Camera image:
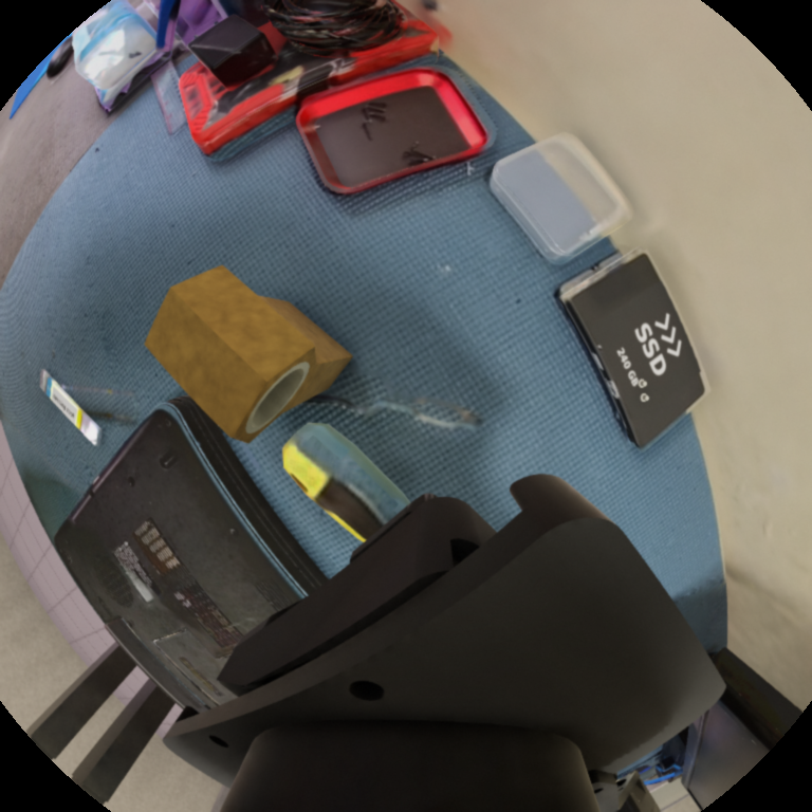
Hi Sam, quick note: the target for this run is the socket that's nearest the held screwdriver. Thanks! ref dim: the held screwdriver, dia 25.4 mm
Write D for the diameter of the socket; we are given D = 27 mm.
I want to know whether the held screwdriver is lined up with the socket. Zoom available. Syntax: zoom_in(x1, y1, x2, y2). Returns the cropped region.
zoom_in(170, 360, 390, 580)
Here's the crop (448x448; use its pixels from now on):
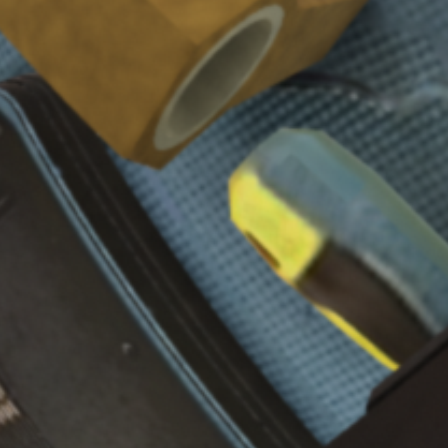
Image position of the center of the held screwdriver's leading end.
(252, 151)
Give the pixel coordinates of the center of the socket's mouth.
(220, 78)
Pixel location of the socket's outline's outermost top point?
(273, 20)
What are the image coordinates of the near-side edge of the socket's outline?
(205, 62)
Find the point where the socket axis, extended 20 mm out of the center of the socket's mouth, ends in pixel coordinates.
(307, 155)
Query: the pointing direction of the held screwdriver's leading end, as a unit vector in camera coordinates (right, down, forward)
[-0.72, -0.69, -0.04]
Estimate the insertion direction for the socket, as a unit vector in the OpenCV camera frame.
[-0.76, -0.65, -0.04]
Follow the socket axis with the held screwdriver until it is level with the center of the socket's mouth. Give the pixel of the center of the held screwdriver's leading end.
(203, 108)
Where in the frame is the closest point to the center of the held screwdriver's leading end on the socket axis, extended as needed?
(270, 123)
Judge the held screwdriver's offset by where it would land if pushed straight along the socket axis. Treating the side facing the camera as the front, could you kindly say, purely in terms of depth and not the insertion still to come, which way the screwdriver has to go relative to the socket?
Toward the front
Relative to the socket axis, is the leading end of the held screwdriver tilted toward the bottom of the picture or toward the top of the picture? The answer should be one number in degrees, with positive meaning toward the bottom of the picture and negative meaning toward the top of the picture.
-4
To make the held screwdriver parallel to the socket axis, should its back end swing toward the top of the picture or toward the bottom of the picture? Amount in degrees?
4 degrees up
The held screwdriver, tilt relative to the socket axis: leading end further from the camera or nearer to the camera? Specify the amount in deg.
1 degree nearer
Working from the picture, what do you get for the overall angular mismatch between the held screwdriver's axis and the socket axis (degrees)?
4
